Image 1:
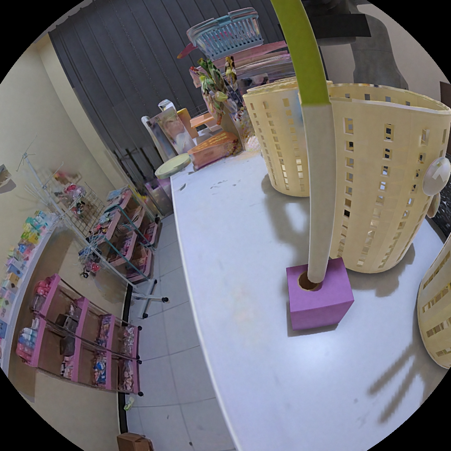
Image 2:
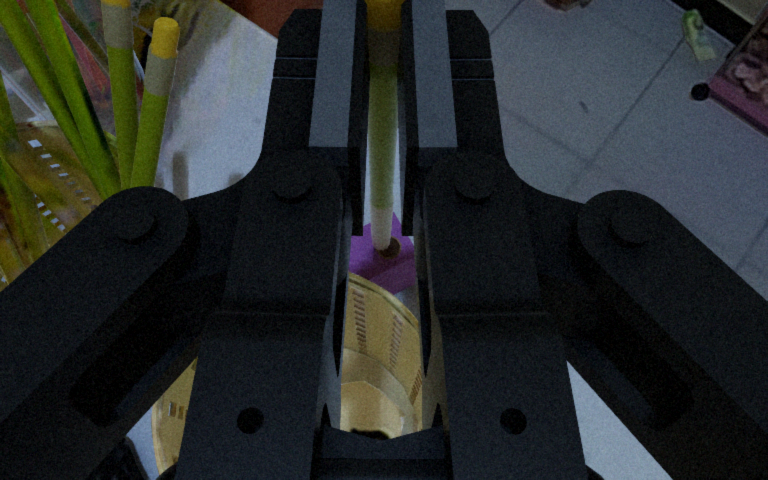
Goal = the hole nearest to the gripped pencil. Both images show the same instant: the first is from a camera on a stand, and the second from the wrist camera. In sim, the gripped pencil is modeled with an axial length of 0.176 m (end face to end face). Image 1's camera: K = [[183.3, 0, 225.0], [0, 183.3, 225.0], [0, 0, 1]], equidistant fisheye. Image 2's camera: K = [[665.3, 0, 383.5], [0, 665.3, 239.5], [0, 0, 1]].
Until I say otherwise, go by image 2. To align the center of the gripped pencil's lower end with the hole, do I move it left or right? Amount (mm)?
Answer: right, 3.2 mm
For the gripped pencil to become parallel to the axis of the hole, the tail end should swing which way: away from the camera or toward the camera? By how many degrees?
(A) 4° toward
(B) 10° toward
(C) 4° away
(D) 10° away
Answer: D
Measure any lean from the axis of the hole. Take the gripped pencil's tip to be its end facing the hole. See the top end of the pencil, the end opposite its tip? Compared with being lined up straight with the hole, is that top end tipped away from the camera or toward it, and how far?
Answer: Toward the camera, 10 degrees.
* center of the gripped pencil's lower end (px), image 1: [315, 278]
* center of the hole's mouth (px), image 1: [308, 280]
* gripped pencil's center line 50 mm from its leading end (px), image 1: [322, 154]
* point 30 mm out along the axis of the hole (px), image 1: [308, 236]
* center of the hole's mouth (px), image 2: [388, 247]
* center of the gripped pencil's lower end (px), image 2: [381, 242]
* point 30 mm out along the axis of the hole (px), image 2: [390, 217]
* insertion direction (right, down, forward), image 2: [-0.01, 0.38, 0.92]
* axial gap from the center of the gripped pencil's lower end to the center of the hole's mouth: 4.6 mm
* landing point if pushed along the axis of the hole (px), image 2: [380, 246]
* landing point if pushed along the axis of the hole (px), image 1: [315, 282]
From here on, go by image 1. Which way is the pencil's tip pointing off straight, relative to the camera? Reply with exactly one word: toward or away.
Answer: toward
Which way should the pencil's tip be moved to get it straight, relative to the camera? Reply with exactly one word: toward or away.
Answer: away
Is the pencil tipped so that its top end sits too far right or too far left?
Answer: right
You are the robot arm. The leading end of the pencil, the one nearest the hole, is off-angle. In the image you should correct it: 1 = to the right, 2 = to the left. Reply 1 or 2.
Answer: 1
